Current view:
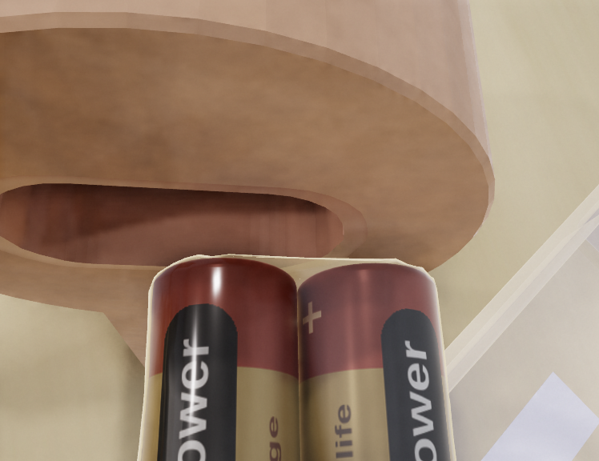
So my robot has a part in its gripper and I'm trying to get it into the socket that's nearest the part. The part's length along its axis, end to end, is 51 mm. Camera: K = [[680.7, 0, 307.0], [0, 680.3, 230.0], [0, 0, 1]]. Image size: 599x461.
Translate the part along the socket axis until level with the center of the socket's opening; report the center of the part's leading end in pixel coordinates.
[297, 249]
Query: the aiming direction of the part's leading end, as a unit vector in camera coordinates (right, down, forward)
[-0.03, -0.91, 0.41]
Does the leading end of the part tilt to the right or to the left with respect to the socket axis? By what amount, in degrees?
0°
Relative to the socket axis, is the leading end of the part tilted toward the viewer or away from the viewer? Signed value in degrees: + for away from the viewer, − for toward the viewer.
1
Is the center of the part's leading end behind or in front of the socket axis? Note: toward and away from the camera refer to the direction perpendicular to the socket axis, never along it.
behind
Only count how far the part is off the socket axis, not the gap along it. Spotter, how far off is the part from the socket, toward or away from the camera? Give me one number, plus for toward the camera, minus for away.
-4 mm
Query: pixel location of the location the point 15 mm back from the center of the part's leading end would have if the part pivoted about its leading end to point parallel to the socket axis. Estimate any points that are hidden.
[300, 424]
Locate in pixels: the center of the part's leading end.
[297, 271]
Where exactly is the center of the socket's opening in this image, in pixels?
[172, 232]
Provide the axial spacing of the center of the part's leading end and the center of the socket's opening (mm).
2 mm
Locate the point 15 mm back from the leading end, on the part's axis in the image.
[301, 423]
